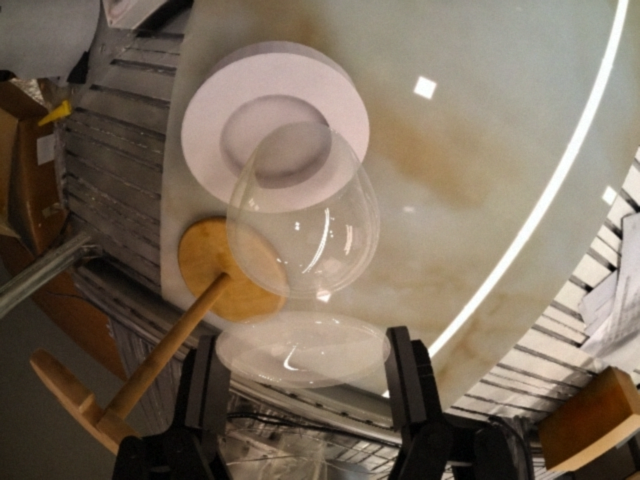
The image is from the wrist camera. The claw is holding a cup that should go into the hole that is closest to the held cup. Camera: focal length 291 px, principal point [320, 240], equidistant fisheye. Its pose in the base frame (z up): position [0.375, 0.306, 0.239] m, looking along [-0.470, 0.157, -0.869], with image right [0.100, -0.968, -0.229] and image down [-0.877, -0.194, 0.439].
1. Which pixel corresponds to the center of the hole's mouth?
[275, 146]
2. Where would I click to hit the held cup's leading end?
[303, 169]
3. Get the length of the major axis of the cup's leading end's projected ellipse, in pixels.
103
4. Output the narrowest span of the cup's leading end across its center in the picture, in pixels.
89
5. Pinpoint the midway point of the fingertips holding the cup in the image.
[303, 345]
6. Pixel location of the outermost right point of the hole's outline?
[331, 140]
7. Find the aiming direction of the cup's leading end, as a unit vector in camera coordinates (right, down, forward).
[-0.04, -0.69, 0.73]
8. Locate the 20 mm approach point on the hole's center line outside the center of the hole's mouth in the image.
[276, 162]
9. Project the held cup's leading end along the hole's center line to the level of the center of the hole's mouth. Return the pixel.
[301, 156]
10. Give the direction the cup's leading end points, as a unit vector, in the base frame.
[0.26, 0.28, -0.92]
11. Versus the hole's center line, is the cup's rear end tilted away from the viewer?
No
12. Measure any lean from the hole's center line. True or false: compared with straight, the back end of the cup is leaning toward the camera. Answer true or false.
true
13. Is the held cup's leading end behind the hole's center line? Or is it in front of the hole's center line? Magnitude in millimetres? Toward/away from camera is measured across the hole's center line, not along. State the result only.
12 mm behind
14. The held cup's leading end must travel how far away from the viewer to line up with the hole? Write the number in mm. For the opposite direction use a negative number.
-12
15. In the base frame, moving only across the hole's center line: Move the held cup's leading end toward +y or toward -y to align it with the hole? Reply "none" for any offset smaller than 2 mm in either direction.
+y
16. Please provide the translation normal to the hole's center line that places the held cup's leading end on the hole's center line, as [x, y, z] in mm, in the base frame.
[7.5, 17.0, 11.0]
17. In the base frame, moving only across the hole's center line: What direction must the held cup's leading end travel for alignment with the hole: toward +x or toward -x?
+x
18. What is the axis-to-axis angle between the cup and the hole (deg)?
10
